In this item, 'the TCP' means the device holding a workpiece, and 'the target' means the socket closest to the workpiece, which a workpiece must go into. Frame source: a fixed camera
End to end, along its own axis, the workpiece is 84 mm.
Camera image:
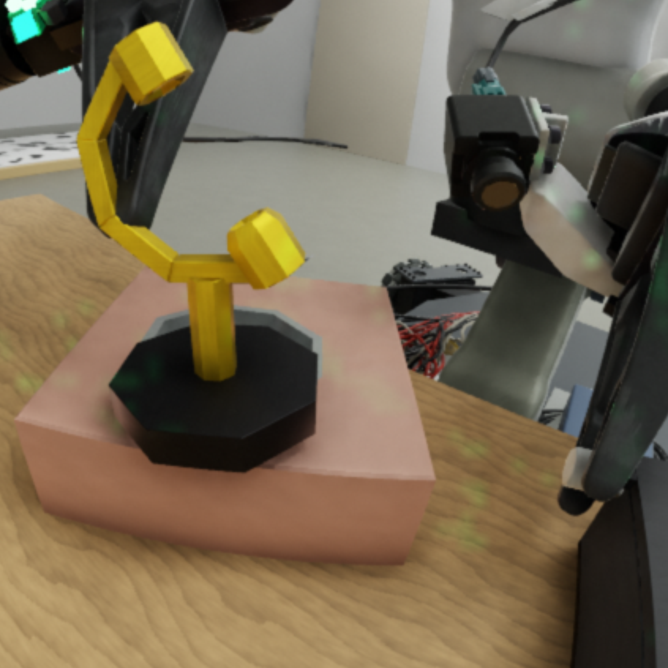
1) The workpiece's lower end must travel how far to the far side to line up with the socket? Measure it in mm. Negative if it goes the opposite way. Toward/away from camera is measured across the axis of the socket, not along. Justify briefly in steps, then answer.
Lower end at [219, 404], socket at [231, 345]
Gap along the axis ≈ 1.8 mm
Pushed straight in, it lands at [219, 410]
Its miss has a component of 64.8 px to the near side
Scale that way ≈ 2.13 px/mm
Offset = 64.8 / 2.13 = 30.4 mm
Final answer: 30.4

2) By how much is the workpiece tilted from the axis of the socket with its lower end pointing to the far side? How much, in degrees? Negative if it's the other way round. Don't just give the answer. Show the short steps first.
Lower end at [219, 404]
50 mm back along its center line: [206, 194]
If it were straight, that would be at [226, 196]
The difference has a component of 1.6 px to the far side
At about 1.24 px/mm, that's 1.6 / 1.24 = 1.3 mm
Its top leans asin(1.3 / 50) = 1° that way, so its lower end points to the near side
Final answer: -1

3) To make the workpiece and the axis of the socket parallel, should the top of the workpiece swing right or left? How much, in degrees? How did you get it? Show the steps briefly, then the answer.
Lower end at [219, 404]
50 mm back along its center line: [206, 194]
If it were straight, that would be at [226, 196]
The difference has a component of 20.2 px left
At about 5.07 px/mm, that's 20.2 / 5.07 = 4.0 mm
Its top leans asin(4.0 / 50) = 5° that way, so its lower end points right
Final answer: 5° right

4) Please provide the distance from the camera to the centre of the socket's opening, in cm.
14.4 cm

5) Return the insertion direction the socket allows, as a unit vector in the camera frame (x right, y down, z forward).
[-0.12, 0.93, 0.34]

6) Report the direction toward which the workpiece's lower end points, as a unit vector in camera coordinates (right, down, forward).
[-0.04, 0.94, 0.34]

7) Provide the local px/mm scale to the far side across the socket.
1.8

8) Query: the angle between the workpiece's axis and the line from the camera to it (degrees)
54

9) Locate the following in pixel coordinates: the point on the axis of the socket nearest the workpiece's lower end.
[231, 340]

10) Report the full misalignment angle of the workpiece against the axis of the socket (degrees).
5
